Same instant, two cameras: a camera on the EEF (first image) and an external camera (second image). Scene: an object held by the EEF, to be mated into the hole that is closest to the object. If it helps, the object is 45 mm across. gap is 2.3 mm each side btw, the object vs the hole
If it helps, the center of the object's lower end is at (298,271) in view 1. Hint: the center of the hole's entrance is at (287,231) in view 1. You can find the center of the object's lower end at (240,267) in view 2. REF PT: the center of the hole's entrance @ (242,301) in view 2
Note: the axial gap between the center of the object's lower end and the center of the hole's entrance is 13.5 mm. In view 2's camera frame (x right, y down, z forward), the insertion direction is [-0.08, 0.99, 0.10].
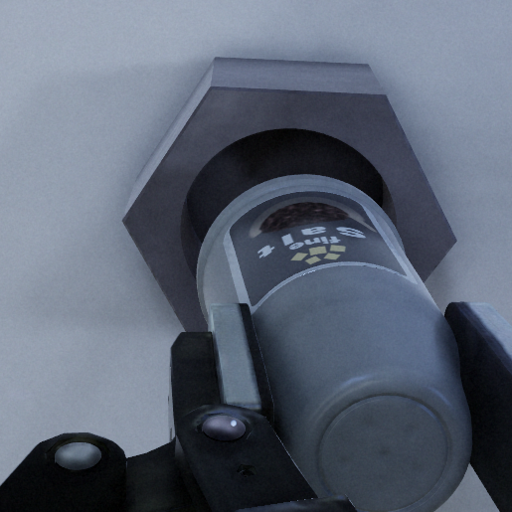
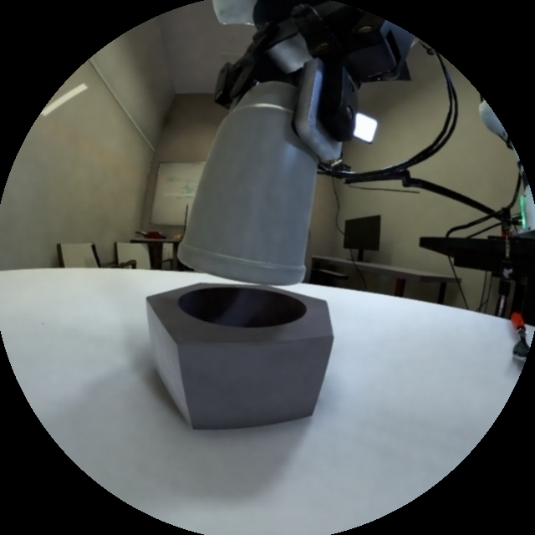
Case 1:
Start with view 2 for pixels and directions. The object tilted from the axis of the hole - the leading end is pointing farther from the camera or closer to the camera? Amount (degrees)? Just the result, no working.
farther, 3°
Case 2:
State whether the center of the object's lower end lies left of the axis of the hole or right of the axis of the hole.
left
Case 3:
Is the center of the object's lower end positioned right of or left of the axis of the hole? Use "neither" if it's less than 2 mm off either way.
neither
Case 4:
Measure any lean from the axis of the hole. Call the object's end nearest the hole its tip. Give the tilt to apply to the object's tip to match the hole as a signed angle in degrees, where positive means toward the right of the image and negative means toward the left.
+7°
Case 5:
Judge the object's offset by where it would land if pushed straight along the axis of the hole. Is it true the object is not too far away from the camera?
Yes
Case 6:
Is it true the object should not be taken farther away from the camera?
No
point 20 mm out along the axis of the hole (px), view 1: (291,268)
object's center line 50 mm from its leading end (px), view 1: (350,384)
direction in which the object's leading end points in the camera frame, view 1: [-0.04, -0.23, 0.97]
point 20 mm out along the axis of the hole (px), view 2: (245,249)
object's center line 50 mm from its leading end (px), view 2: (268,138)
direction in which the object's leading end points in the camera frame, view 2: [-0.20, 0.97, 0.14]
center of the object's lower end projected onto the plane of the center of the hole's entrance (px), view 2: (238,303)
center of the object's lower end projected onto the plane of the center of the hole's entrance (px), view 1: (295,246)
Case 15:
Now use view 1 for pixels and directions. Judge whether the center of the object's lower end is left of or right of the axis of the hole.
right
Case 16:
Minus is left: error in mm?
1.5 mm
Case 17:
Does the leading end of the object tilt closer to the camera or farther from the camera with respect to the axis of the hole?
farther
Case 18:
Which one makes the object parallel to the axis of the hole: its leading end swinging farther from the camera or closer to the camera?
closer
